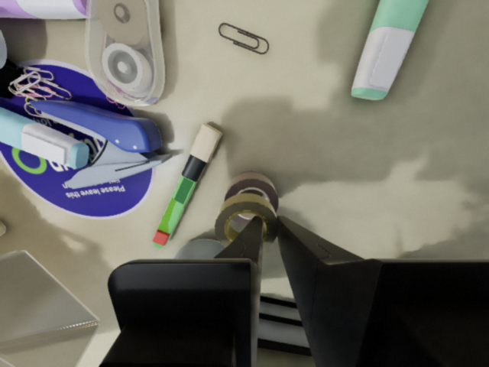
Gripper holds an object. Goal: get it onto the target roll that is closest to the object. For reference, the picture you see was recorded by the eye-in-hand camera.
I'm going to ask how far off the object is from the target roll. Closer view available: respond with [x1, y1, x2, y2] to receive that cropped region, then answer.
[190, 170, 300, 280]
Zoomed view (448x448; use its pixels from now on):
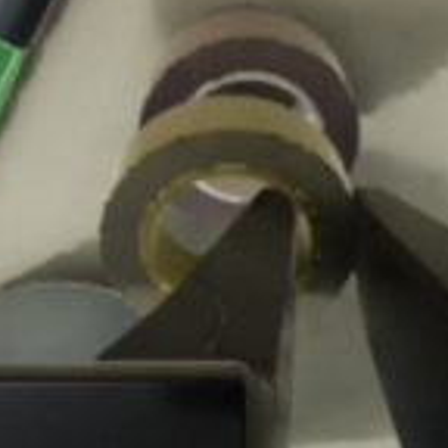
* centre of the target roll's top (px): (248, 140)
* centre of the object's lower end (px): (229, 201)
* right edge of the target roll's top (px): (361, 136)
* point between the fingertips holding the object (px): (312, 220)
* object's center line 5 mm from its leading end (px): (229, 220)
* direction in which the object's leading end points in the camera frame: [0.00, -0.37, 0.93]
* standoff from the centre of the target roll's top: 19 mm
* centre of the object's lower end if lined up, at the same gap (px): (252, 200)
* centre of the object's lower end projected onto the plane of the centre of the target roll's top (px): (228, 141)
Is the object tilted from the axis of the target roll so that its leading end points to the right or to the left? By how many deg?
0°
